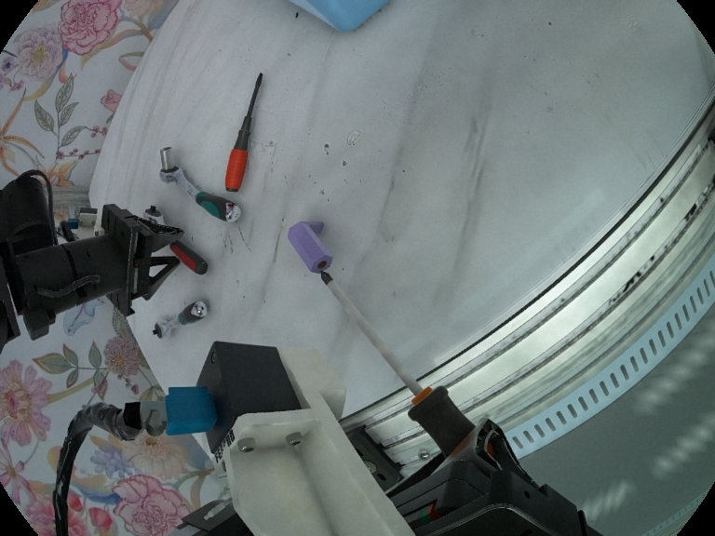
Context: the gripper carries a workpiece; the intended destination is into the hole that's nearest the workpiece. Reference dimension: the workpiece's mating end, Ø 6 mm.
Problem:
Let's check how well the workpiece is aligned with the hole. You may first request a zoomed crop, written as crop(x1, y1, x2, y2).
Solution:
crop(280, 220, 380, 320)
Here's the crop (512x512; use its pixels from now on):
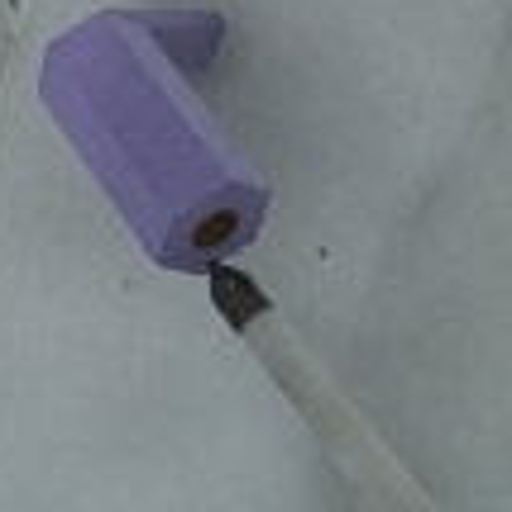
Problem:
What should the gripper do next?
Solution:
Shift the workpiece 3 mm right and 3 mm towards the camera. Then push it straight in.
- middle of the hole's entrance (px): [215, 229]
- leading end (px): [210, 262]
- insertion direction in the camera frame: [-0.56, -0.68, 0.47]
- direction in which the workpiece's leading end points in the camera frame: [-0.59, -0.67, 0.45]
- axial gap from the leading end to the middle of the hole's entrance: 2 mm
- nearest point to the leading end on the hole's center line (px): [221, 237]
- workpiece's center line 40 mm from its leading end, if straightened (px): [379, 491]
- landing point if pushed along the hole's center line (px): [204, 254]
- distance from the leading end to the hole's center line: 4 mm
